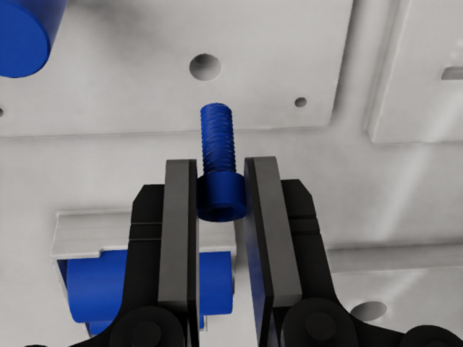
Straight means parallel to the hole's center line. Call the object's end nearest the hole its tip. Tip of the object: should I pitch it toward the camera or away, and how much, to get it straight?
Away, 20°
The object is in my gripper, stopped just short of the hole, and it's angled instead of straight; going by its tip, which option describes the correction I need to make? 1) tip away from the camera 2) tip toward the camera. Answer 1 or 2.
1
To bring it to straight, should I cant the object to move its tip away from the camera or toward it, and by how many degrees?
Tip away from the camera, 20°
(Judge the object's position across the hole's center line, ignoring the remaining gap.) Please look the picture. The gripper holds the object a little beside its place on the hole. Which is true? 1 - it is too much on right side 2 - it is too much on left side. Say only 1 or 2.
1
